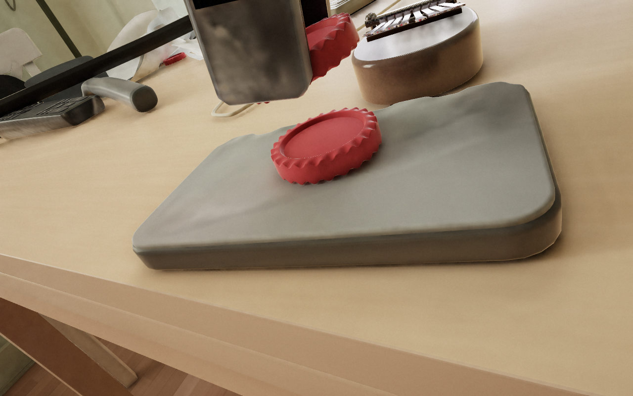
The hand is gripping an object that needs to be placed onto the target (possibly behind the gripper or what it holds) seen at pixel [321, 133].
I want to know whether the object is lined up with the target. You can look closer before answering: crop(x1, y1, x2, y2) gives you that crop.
crop(230, 0, 460, 230)
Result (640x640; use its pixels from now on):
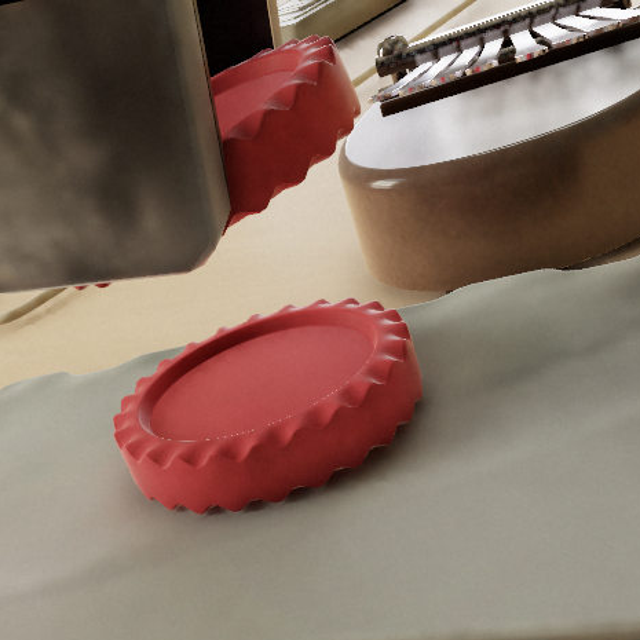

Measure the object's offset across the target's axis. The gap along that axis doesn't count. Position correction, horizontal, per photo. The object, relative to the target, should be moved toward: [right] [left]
Left

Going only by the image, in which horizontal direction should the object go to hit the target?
Leftward

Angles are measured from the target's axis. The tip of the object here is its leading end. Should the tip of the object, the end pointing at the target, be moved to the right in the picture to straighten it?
No

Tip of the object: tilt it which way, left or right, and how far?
9° to the left

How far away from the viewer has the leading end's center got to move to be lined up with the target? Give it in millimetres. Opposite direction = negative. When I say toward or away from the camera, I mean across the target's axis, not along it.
-1

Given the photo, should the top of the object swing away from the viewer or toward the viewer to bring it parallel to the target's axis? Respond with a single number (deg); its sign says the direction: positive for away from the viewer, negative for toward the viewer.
0
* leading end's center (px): (206, 192)
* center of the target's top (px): (254, 370)
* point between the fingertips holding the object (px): (150, 198)
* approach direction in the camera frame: [0.34, 0.78, 0.52]
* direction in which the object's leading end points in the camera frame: [0.47, 0.72, 0.51]
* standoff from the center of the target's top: 18 mm
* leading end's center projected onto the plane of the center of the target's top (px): (269, 362)
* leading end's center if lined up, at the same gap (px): (191, 200)
